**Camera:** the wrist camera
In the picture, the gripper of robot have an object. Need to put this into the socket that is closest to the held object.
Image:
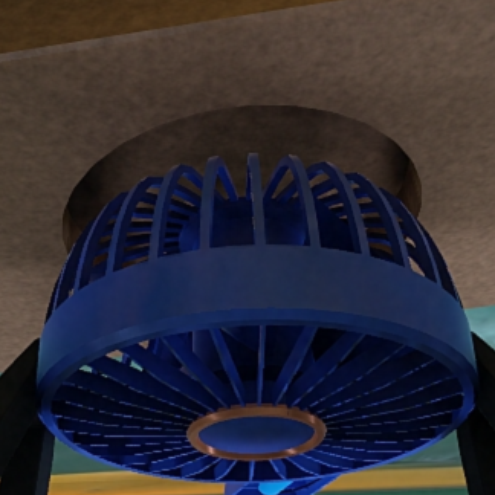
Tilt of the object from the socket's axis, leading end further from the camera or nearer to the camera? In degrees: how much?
Further, 1°
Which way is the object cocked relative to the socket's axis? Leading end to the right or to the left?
Right
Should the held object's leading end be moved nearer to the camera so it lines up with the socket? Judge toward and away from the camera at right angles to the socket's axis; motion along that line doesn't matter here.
No
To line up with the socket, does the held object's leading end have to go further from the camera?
Yes
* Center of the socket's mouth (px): [243, 231]
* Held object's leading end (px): [248, 234]
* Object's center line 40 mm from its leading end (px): [254, 400]
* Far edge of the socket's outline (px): [254, 315]
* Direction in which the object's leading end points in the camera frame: [-0.01, -0.84, 0.54]
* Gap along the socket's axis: 4.4 mm
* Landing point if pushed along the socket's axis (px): [246, 218]
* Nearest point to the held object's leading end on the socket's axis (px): [245, 246]
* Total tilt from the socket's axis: 5°
